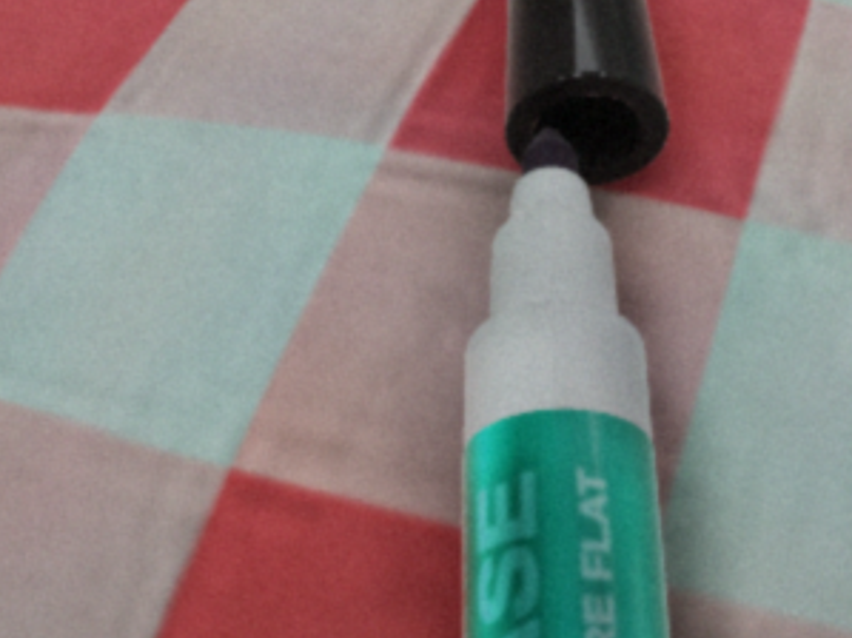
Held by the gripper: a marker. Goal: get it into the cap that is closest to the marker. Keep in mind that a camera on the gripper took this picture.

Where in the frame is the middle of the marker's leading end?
(548, 131)
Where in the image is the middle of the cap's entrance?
(587, 135)
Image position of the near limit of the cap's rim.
(585, 96)
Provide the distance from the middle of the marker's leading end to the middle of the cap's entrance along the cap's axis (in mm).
1.0
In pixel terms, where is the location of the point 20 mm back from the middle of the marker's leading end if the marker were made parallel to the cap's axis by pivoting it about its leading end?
(557, 296)
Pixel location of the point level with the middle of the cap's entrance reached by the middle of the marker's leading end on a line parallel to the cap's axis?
(548, 124)
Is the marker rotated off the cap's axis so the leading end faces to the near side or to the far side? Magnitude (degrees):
3° to the far side
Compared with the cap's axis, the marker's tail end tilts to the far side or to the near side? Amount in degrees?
3° to the near side
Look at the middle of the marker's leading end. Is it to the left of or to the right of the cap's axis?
left
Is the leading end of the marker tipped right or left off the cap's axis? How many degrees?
1° right
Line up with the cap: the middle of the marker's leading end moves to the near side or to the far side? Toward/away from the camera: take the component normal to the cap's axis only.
far side
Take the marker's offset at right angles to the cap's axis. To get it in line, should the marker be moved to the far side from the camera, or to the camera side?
To the far side from the camera, 1.9 mm.
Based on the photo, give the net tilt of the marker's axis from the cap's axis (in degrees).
3
